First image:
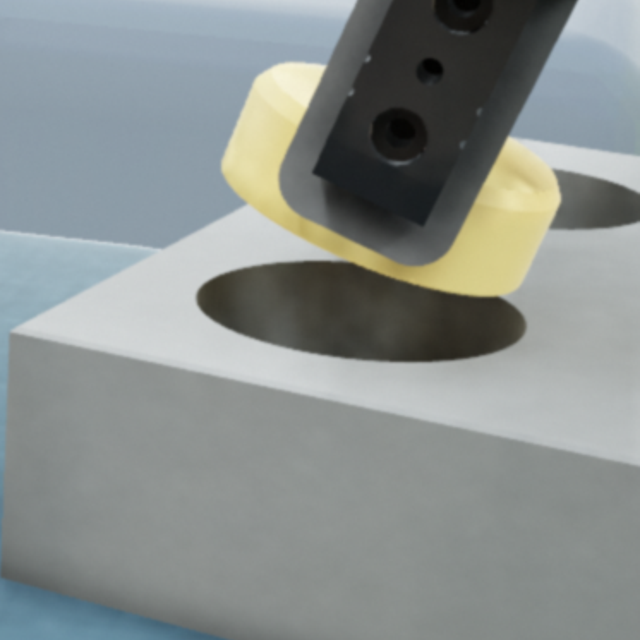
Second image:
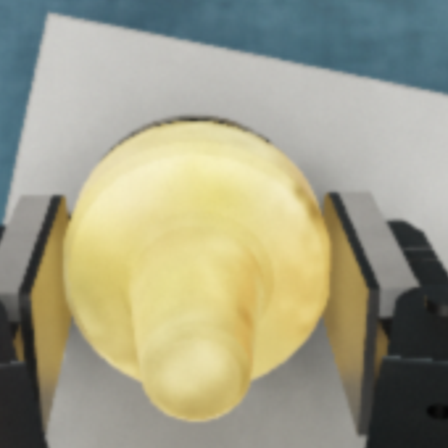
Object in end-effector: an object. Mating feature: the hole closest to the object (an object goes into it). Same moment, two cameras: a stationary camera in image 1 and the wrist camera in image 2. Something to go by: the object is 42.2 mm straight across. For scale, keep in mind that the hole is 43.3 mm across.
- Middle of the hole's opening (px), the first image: [360, 308]
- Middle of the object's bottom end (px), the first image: [370, 224]
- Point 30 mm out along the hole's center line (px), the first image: [383, 82]
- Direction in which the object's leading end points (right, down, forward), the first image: [-0.31, 0.87, 0.38]
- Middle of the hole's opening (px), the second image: [194, 237]
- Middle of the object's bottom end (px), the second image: [196, 243]
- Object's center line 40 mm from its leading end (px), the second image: [197, 348]
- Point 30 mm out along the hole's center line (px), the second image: [192, 252]
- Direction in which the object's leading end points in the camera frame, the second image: [-0.02, -0.18, 0.98]
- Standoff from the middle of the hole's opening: 11.3 mm
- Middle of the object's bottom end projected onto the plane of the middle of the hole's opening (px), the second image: [197, 238]
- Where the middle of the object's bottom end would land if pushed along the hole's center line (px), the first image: [361, 307]
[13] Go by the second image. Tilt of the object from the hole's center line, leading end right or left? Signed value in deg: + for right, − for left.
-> -1
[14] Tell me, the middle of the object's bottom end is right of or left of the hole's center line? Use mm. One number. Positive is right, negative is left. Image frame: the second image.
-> 0.4
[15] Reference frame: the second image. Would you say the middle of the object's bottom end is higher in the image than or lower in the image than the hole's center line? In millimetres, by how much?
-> Lower, 0.1 mm
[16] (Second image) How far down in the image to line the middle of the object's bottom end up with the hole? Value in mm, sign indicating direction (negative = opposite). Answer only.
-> -0.1
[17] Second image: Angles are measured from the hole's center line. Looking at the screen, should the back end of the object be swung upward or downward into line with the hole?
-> upward
